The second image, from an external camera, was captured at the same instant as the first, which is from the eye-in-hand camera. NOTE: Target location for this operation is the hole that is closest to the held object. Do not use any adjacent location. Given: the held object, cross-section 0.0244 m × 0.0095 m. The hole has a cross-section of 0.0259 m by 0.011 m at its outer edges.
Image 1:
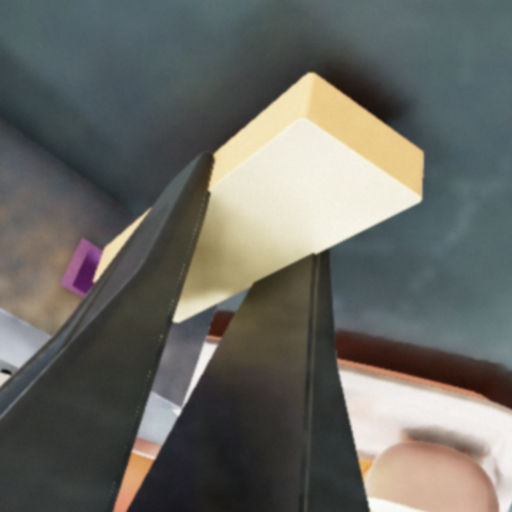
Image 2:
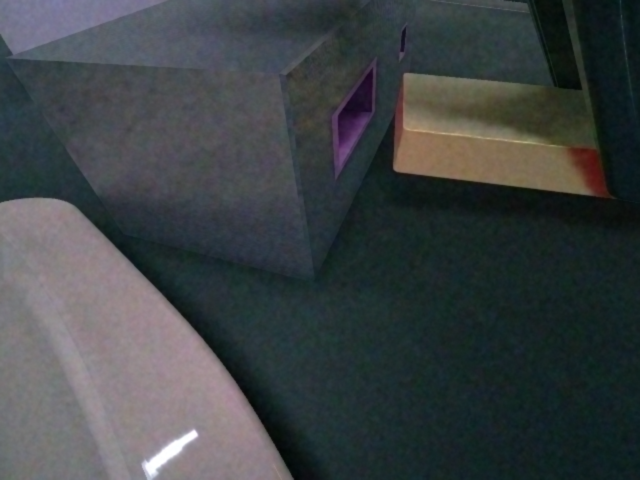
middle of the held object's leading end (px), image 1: x=140, y=286
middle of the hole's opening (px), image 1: x=120, y=291
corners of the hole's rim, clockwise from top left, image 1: x=89, y=247, x=164, y=297, x=150, y=333, x=72, y=285
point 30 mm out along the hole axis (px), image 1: x=194, y=277
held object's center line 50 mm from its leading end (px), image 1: x=265, y=204
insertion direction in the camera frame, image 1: [-0.63, 0.15, 0.76]
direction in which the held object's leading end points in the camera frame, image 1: [-0.51, 0.34, 0.79]
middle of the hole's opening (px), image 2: x=357, y=113
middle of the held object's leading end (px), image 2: x=398, y=119
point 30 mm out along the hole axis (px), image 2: x=508, y=127
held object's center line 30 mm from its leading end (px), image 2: x=547, y=135
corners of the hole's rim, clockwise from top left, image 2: x=373, y=66, x=371, y=112, x=339, y=167, x=337, y=116
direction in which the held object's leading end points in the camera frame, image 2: [-0.99, -0.14, 0.09]
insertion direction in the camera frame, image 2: [-0.93, -0.20, 0.30]
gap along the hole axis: 9.0 mm
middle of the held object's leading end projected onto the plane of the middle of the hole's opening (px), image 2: x=357, y=115
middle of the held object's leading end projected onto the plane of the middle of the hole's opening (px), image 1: x=121, y=290

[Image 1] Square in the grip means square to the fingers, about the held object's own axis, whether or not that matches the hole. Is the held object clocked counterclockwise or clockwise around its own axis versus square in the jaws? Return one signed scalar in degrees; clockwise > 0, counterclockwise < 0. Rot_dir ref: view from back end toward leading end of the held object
0

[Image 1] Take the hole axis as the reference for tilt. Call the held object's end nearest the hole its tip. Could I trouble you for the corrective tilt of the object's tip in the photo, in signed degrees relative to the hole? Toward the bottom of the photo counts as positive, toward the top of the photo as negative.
-12°

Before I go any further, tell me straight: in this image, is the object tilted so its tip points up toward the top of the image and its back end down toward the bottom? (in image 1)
No

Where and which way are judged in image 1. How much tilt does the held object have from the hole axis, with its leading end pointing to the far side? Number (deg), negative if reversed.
5

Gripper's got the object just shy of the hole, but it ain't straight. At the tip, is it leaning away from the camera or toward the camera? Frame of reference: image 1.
Away

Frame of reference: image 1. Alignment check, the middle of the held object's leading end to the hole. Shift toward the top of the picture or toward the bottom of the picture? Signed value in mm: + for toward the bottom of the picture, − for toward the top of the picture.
0.3

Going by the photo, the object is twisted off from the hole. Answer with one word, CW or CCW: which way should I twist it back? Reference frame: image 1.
CW
